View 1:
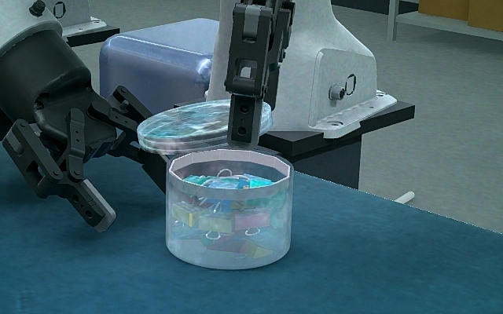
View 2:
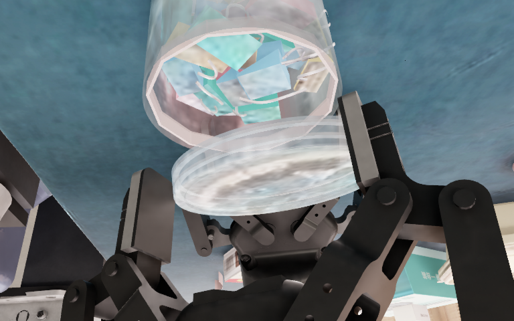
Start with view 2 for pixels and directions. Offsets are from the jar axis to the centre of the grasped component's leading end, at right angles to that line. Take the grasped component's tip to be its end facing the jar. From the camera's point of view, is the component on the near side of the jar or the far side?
The far side.

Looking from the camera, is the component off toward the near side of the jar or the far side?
Far side

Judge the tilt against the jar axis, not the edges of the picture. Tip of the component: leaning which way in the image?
Left

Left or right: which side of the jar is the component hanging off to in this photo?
right

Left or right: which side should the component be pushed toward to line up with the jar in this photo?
left

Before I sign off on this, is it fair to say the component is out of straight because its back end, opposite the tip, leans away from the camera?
Yes

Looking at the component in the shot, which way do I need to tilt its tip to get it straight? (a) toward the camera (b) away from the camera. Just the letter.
b
